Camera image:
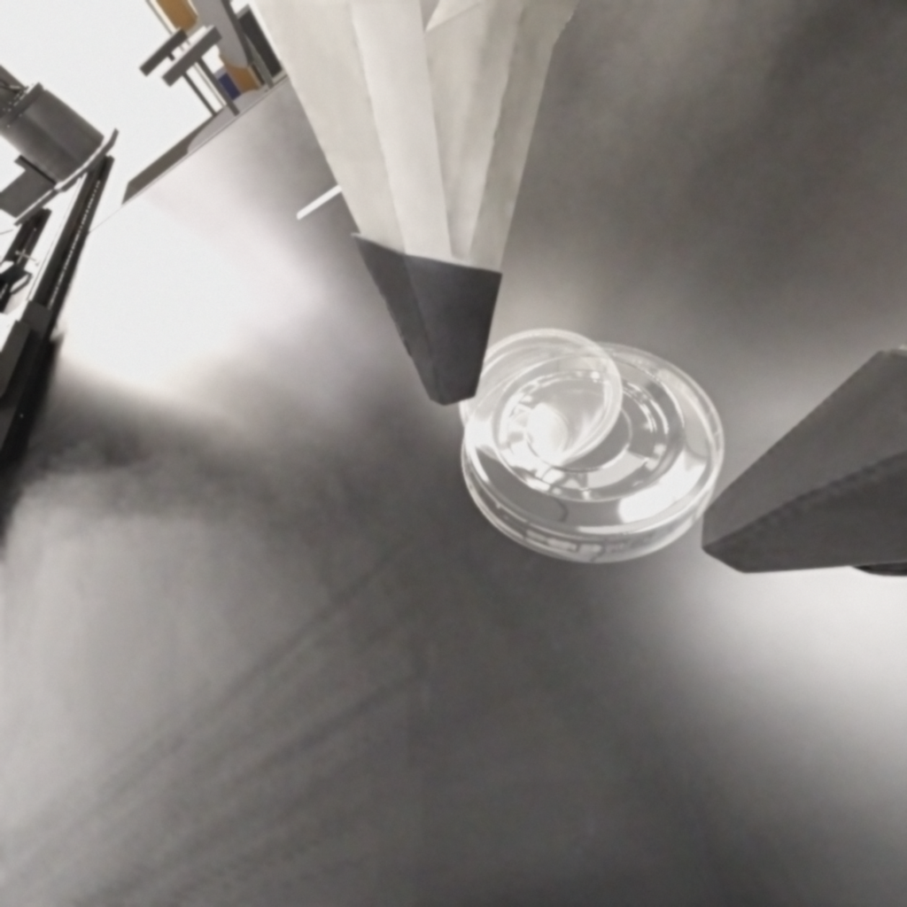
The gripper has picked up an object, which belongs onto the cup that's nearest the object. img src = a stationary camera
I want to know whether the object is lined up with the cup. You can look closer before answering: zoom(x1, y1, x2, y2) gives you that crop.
zoom(350, 310, 860, 820)
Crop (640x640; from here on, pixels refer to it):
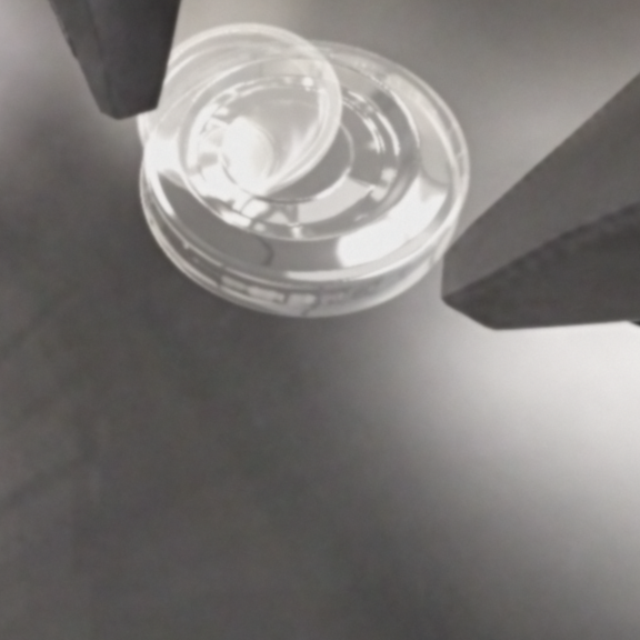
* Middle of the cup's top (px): (230, 102)
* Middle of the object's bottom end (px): (279, 163)
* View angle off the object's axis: 32°
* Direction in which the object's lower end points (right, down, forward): [0.26, 0.48, 0.84]
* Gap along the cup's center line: 12.2 mm
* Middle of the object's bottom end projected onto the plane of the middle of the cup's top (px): (272, 185)
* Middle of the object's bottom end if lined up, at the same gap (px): (229, 70)
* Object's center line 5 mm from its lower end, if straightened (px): (282, 152)

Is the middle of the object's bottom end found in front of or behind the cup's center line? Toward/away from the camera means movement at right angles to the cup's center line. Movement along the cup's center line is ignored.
In front

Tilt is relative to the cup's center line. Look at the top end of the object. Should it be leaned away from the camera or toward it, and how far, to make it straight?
Toward the camera, 11 degrees

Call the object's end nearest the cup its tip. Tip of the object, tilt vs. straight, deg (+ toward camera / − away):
11°
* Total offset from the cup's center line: 20.9 mm
